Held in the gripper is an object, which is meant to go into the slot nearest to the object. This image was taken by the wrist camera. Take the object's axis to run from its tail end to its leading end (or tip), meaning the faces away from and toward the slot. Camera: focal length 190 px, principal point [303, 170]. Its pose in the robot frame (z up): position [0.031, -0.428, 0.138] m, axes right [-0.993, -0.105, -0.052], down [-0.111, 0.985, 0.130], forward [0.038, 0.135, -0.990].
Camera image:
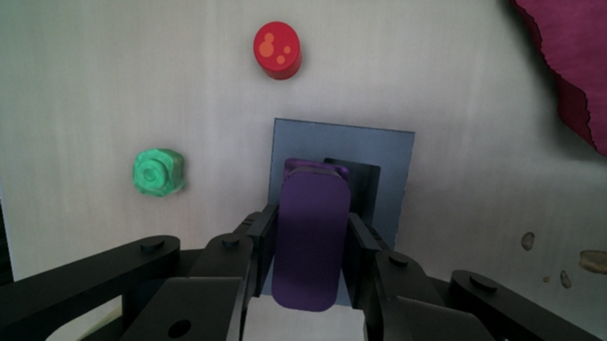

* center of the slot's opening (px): [344, 216]
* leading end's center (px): [309, 215]
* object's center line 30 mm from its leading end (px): [309, 239]
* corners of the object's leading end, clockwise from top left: [288, 157], [344, 163], [329, 269], [278, 263]
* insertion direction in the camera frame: [0.05, -0.13, 0.99]
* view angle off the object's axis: 20°
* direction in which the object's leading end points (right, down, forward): [0.04, -0.12, 0.99]
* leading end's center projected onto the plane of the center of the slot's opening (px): [310, 214]
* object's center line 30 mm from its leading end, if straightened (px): [308, 240]
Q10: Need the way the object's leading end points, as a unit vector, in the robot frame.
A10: [0.01, 0.01, -1.00]
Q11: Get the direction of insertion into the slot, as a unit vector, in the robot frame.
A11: [0.00, 0.00, -1.00]
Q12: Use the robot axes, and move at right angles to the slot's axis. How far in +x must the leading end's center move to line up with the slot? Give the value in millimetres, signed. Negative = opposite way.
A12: -21
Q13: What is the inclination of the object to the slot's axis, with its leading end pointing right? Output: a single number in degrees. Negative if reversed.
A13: -1
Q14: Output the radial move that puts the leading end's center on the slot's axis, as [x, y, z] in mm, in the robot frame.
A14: [-20.6, -1.6, 0.0]
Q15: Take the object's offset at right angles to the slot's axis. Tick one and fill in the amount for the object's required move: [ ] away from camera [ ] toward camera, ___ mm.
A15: Away from camera, 5 mm
